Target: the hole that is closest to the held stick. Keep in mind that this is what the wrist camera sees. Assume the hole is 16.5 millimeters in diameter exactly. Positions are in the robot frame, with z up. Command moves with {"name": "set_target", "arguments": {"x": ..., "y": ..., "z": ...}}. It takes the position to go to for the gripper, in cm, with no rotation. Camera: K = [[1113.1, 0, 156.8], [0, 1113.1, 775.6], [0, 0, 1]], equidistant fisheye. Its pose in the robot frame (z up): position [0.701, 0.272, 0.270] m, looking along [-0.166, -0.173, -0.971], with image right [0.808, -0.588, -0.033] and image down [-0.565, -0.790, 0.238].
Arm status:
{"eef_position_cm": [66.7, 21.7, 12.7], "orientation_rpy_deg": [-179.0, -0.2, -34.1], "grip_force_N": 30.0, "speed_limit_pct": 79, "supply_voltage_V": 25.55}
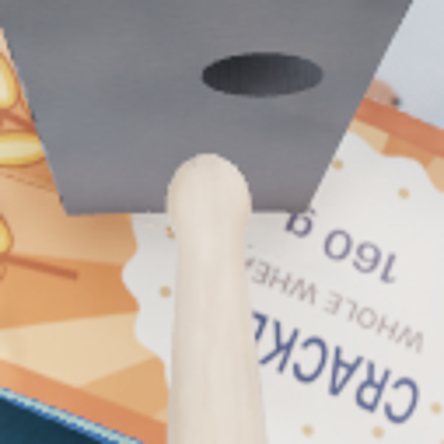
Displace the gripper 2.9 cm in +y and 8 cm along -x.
{"name": "set_target", "arguments": {"x": 58.7, "y": 24.6, "z": 12.7}}
